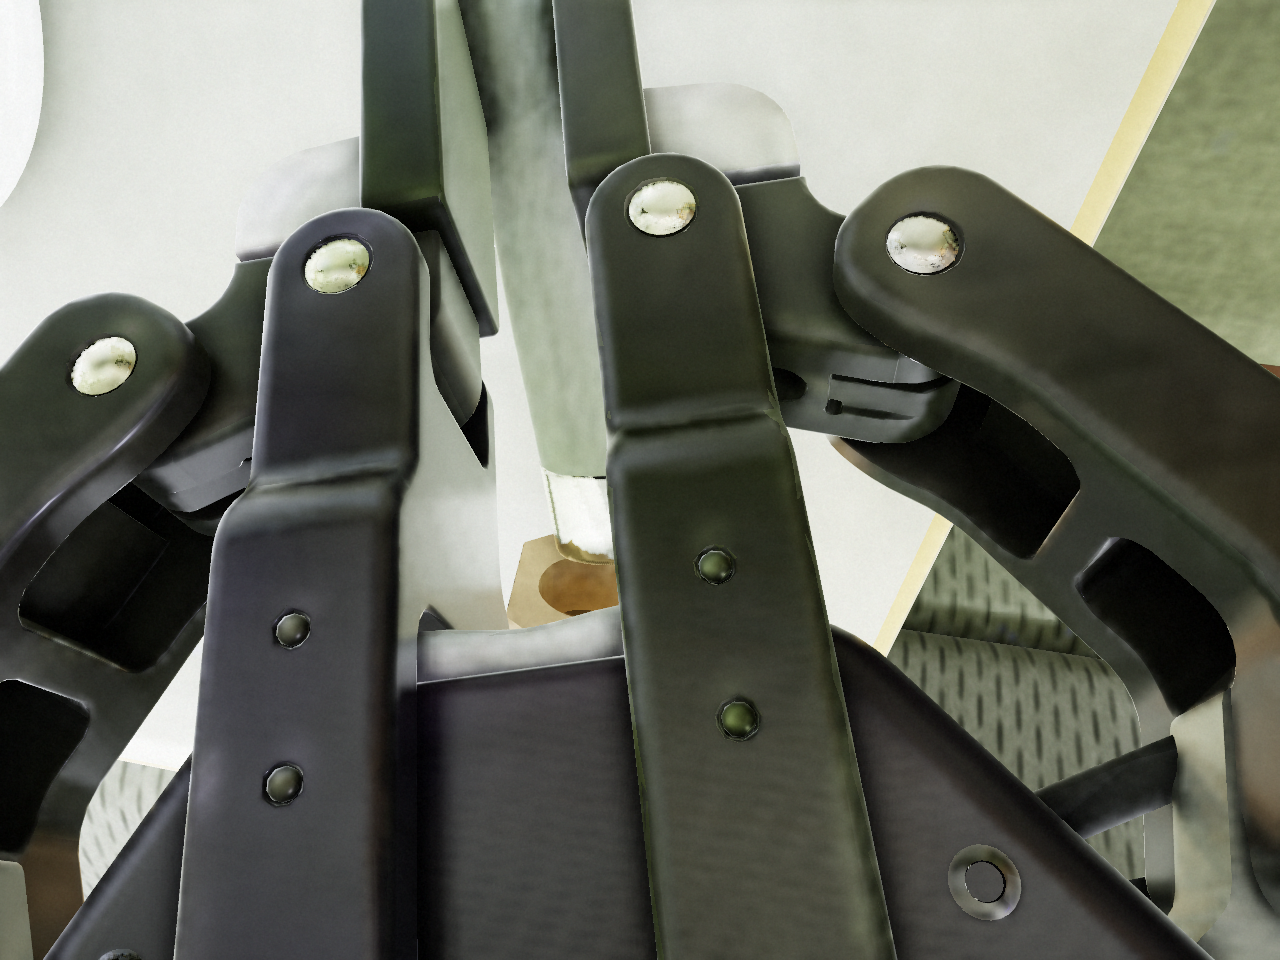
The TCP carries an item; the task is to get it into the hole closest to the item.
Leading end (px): (609, 549)
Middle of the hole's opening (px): (594, 588)
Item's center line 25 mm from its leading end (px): (584, 408)
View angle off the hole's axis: 35°
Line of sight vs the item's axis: 52°
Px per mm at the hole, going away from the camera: 5.4
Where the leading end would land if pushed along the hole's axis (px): (608, 566)
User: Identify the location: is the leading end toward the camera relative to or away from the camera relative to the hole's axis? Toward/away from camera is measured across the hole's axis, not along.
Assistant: Away
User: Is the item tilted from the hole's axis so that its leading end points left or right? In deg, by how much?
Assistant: Right, 10°
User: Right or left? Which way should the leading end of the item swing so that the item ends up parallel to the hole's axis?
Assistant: Left
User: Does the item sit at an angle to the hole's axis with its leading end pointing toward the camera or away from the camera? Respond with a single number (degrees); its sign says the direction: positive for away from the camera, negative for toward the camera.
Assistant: -14
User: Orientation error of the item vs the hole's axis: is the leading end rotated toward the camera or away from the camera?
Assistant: Toward
